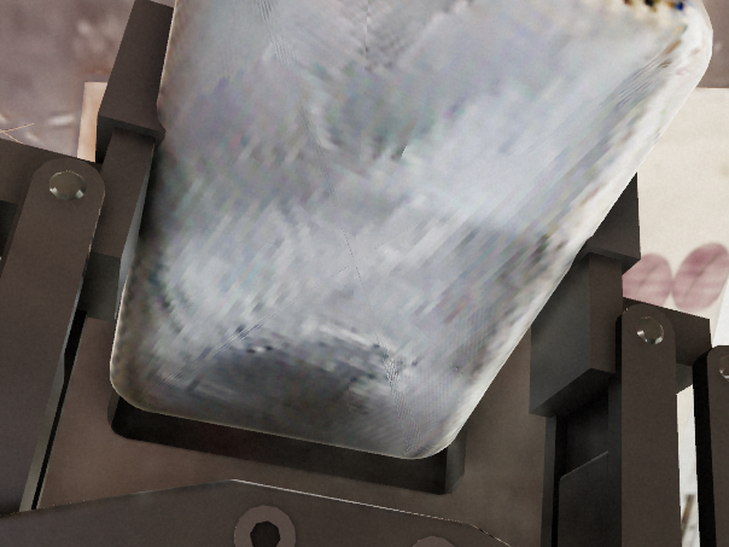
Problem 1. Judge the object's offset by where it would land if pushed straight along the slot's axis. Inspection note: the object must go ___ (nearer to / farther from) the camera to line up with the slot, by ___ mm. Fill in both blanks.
Farther from, 2.1 mm
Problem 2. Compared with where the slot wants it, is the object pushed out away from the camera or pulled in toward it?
Pulled in
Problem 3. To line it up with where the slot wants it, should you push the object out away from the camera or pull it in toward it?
Push out
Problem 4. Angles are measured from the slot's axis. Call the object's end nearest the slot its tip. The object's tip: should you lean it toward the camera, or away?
away
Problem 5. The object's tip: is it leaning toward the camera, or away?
toward
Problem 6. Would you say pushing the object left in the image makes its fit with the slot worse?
Yes
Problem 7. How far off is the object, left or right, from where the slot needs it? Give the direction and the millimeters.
2.1 mm left
